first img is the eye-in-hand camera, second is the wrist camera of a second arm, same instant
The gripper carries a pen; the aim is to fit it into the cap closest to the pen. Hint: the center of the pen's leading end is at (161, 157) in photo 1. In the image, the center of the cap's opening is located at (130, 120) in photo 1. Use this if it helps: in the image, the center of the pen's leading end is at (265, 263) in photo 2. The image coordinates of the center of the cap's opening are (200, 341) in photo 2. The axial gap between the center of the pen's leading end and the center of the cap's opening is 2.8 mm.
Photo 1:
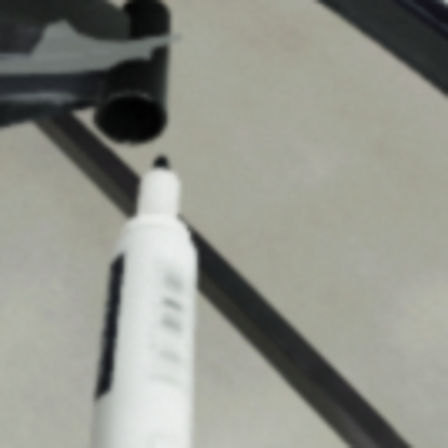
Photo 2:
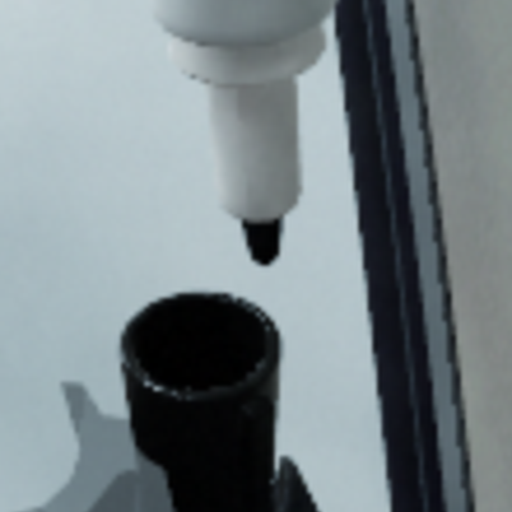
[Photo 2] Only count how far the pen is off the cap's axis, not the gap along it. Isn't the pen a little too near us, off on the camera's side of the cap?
No
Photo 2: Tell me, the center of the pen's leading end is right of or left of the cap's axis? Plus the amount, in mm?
right, 5.9 mm
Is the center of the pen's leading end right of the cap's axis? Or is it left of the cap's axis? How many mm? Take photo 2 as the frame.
right, 5.9 mm
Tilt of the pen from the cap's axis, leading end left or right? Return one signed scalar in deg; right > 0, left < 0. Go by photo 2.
4
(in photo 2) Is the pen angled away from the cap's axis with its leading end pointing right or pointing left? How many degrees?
right, 4°
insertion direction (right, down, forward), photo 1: [0.01, -0.87, 0.49]
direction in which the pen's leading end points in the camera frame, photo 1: [0.00, -0.83, 0.55]
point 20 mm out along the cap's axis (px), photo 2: (194, 151)
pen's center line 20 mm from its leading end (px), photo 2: (250, 75)
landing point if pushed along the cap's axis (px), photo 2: (265, 286)
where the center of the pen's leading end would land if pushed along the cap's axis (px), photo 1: (162, 147)
